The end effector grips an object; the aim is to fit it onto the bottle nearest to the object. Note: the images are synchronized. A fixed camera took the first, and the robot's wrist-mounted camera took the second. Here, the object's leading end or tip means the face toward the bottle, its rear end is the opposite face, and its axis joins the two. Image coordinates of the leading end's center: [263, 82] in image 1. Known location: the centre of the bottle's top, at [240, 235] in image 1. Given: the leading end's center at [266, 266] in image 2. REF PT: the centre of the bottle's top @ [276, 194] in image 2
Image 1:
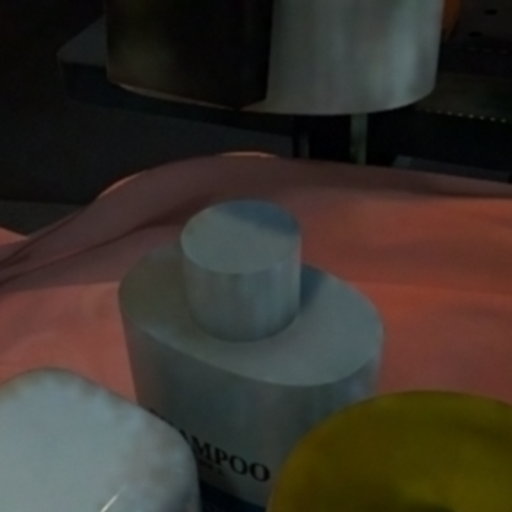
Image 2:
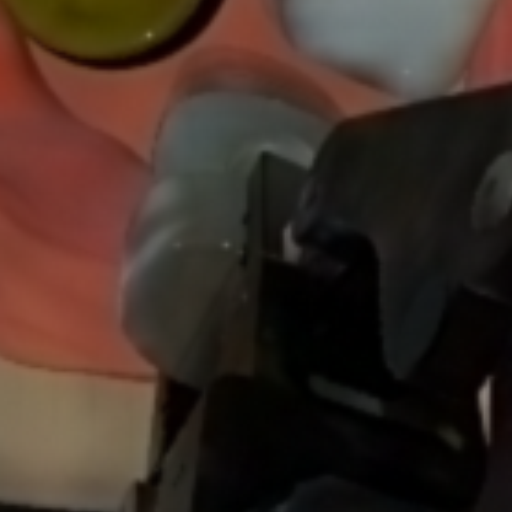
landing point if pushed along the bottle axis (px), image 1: [266, 208]
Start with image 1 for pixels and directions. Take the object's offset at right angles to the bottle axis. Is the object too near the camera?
No
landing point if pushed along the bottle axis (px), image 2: [260, 233]
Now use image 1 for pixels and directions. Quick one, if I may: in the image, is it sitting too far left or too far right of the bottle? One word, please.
right
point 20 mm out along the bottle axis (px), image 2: [283, 221]
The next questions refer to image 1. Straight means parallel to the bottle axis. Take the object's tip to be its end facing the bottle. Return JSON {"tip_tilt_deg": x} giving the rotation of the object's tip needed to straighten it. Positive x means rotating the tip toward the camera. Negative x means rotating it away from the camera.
{"tip_tilt_deg": -15}
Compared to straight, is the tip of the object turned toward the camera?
Yes
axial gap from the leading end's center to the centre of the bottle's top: 21.1 mm
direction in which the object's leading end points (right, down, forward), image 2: [-0.12, -0.29, 0.95]
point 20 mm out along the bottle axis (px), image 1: [234, 115]
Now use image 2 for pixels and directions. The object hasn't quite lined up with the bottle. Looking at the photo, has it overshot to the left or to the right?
It has overshot to the left.
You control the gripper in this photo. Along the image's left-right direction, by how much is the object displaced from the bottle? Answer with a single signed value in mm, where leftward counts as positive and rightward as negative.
+2.8 mm
